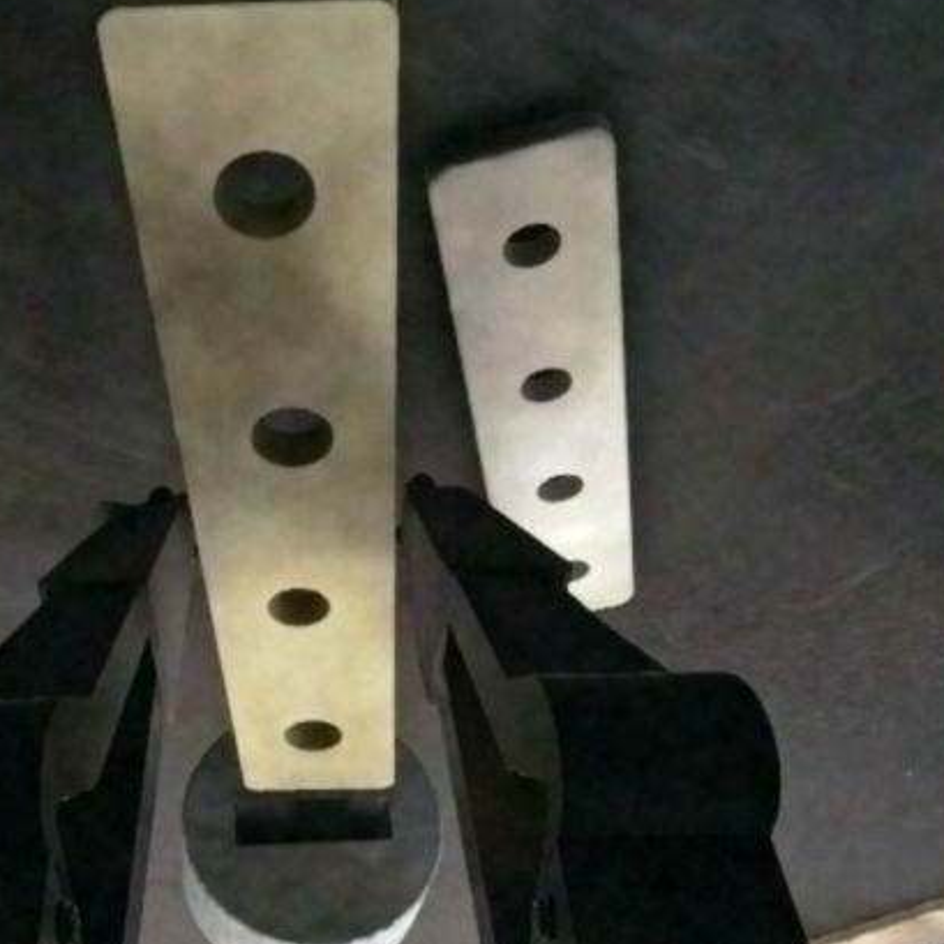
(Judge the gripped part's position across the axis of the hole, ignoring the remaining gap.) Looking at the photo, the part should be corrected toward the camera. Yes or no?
Yes

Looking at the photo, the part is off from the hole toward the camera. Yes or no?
No

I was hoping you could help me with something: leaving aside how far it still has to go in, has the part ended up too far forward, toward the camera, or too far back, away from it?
back

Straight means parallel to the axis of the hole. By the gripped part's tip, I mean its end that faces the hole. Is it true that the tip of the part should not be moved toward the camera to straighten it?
Yes

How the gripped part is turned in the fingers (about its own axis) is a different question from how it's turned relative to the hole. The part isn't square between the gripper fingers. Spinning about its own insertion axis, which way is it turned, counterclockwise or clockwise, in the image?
clockwise

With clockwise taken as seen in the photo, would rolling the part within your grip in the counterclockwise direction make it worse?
No

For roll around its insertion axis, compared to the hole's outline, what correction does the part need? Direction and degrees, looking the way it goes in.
Counterclockwise 4.3°

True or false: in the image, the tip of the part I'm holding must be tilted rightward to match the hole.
False

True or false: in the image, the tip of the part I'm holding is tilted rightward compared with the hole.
True
